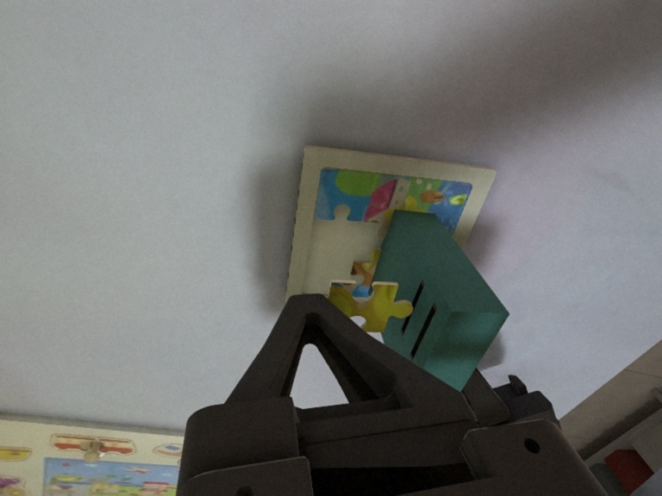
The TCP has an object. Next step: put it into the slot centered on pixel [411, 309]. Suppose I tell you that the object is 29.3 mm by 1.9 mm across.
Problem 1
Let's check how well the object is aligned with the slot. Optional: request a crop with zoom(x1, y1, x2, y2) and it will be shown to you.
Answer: zoom(310, 230, 490, 410)
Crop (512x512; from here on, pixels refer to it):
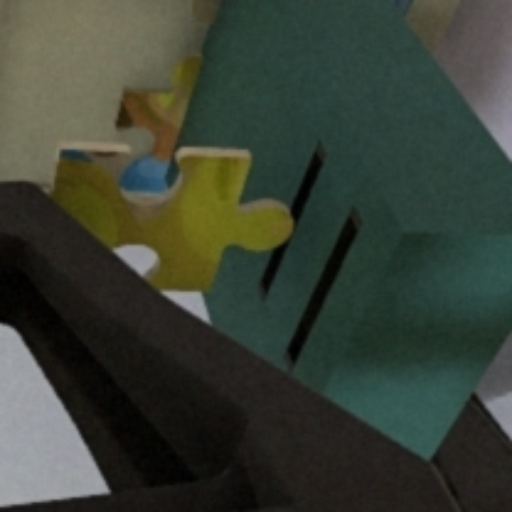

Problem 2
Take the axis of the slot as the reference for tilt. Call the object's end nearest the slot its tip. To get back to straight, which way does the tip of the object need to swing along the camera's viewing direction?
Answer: Away from the camera

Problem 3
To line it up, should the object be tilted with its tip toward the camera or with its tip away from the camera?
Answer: Tilt it 3° with its tip away from the camera.

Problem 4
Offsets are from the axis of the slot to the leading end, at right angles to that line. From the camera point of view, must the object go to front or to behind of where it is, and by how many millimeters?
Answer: To behind, 8.4 mm

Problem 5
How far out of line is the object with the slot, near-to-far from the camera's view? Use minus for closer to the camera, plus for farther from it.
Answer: -8.4 mm
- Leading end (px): [290, 226]
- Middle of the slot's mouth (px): [290, 225]
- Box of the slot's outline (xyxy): [260, 149, 322, 295]
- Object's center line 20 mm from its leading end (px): [169, 221]
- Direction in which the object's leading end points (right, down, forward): [0.99, 0.06, 0.15]
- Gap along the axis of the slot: 3.8 mm
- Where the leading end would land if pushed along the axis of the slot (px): [312, 227]
